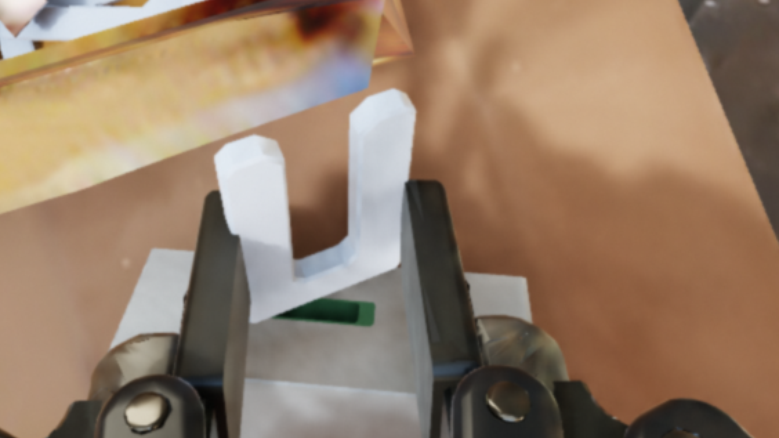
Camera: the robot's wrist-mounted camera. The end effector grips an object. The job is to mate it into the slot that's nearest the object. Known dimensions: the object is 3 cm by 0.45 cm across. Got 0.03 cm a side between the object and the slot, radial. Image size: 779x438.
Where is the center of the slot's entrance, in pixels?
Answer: [284, 307]
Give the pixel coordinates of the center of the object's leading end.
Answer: [322, 285]
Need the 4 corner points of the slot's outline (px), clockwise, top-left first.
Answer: [214, 291], [359, 303], [357, 323], [208, 310]
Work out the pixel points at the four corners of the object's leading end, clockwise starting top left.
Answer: [241, 304], [391, 246], [401, 267], [249, 327]
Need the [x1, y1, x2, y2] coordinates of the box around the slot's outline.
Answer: [208, 291, 359, 323]
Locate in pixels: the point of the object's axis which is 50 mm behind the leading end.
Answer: [317, 125]
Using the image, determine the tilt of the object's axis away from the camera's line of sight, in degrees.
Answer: 25°
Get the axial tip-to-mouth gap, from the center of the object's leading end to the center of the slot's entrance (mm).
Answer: 16.8 mm
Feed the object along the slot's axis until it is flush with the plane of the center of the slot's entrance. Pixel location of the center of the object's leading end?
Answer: [323, 349]
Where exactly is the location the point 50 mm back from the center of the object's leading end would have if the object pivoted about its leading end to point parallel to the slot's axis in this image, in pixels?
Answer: [319, 51]
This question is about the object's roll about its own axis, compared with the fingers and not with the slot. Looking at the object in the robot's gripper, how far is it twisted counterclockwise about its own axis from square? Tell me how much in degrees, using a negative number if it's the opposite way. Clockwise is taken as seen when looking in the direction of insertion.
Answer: +21
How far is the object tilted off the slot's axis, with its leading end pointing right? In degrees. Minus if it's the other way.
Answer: +1
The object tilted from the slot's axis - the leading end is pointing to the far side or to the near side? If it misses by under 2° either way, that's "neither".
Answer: Far side
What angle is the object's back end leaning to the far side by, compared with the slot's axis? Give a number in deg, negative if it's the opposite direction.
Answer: -19
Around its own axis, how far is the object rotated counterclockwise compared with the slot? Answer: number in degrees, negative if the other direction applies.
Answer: +28
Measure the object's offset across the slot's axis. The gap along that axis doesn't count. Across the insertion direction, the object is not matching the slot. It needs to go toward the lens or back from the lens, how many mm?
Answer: Back from the lens, 10.9 mm.
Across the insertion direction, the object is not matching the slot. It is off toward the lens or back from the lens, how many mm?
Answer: Toward the lens, 10.9 mm.
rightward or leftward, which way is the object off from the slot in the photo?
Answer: rightward
